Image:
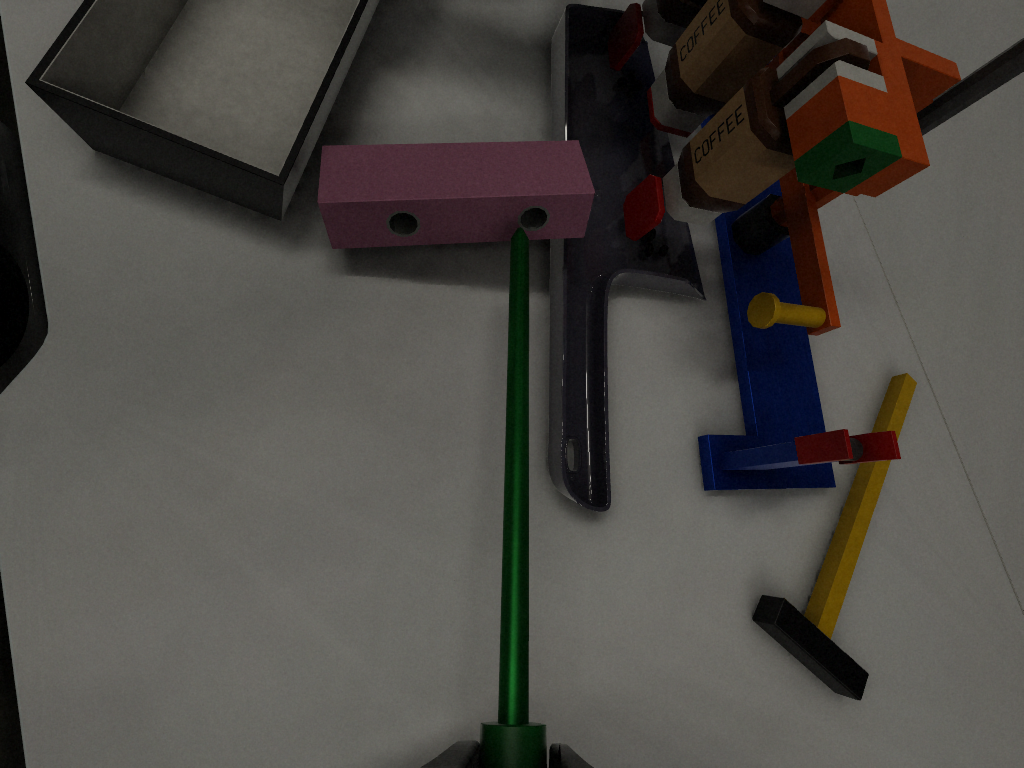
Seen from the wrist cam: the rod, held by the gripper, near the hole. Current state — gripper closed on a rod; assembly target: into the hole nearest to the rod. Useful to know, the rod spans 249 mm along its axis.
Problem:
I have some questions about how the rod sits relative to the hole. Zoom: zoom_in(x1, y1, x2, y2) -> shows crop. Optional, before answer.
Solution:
zoom_in(450, 180, 560, 290)
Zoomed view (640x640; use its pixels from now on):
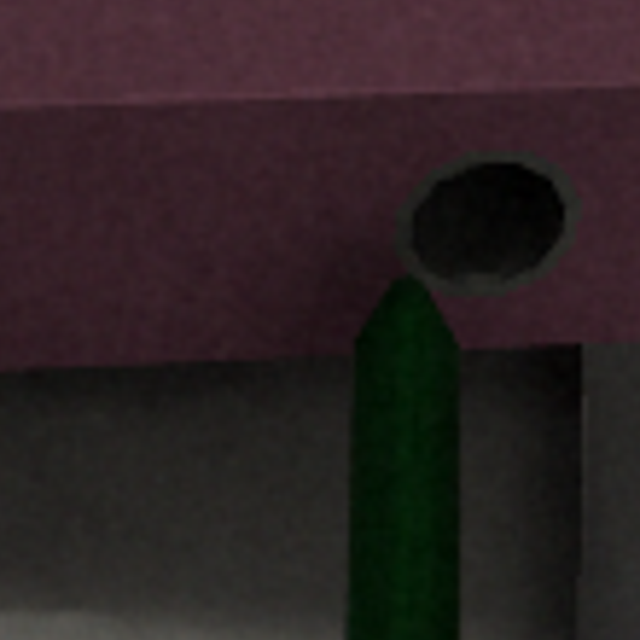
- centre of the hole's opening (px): (487, 225)
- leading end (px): (407, 287)
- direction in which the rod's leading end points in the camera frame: [0.02, -0.86, 0.50]
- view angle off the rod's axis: 43 degrees
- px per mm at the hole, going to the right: 11.6
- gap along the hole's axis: 6.7 mm
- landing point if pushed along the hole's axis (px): (396, 232)
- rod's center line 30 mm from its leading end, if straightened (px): (459, 549)

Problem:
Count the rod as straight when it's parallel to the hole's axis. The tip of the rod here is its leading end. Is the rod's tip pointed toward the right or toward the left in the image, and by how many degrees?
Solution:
Toward the right, 9°

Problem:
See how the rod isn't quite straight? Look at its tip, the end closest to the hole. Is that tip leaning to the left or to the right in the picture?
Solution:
Right

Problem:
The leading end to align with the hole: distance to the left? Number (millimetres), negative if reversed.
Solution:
-7.9

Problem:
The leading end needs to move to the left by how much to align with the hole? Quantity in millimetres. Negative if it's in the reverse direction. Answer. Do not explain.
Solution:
-7.9
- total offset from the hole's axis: 8.0 mm
